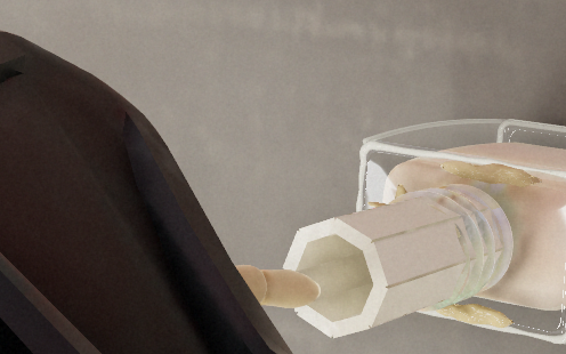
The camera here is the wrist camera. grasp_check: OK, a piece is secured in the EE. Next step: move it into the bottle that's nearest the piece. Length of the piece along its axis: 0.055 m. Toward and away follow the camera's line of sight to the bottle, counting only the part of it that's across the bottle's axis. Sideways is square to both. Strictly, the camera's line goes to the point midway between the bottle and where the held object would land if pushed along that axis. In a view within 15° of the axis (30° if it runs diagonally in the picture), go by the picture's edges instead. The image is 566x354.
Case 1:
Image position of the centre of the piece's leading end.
(309, 289)
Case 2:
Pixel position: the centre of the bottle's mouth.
(334, 277)
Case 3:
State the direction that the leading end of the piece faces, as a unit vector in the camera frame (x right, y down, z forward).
[0.58, 0.16, 0.80]
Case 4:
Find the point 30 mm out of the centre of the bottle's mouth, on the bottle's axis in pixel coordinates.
(131, 340)
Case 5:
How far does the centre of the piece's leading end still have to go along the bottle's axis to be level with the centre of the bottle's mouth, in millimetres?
5.3 mm
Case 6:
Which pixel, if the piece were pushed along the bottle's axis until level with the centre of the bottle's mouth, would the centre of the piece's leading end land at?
(339, 280)
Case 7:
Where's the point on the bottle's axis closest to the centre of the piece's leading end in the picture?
(303, 287)
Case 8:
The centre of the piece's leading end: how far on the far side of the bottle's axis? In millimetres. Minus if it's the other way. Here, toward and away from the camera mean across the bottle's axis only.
-0.4
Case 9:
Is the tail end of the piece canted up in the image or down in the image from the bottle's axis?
Up
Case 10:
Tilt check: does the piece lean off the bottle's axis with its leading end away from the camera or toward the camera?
Away
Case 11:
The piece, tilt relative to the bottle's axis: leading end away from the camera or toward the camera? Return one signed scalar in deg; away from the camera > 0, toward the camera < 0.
6
